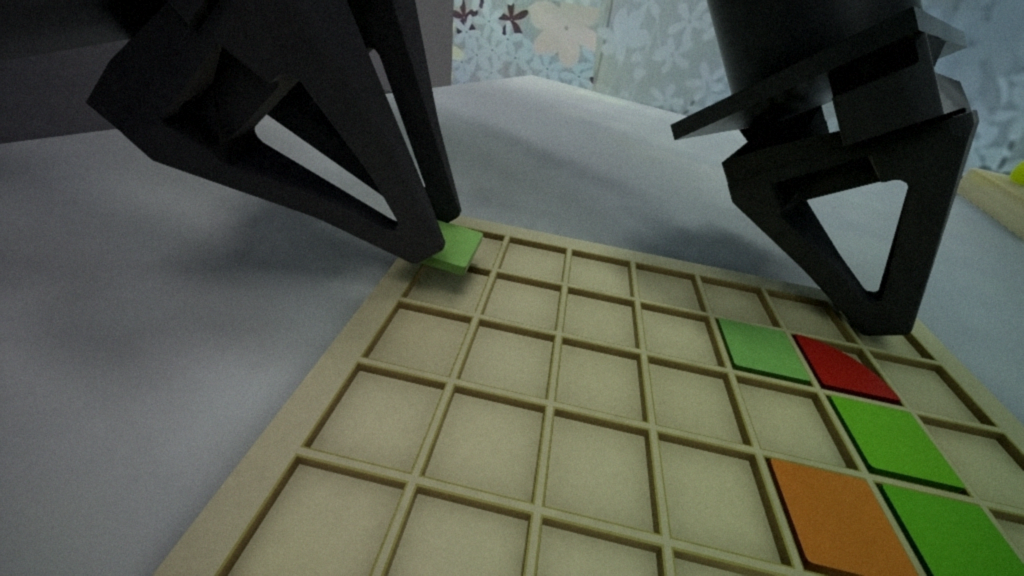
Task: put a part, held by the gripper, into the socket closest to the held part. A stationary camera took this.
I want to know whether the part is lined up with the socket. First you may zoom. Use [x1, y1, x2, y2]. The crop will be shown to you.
[370, 150, 560, 340]
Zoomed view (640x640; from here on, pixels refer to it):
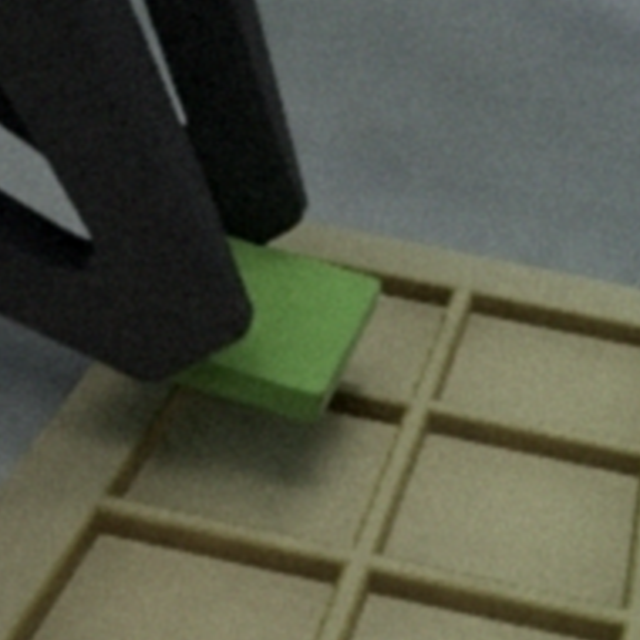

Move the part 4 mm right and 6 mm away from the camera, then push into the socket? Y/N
No. That move goes the wrong way. Swing the part's back end 6° left, pivoting on its leading end. Shift the part 4 mm right and 6 mm towards the camera. Then guide it straight in.

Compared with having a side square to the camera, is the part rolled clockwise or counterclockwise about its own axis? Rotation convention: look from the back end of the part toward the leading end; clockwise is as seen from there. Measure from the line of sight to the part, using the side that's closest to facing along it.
Clockwise

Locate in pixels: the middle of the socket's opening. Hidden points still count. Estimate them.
(267, 446)

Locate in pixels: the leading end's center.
(239, 329)

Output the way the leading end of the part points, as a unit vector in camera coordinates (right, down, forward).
[-0.23, 0.76, 0.60]

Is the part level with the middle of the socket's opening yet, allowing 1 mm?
No

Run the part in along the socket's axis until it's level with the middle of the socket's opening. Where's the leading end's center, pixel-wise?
(237, 412)
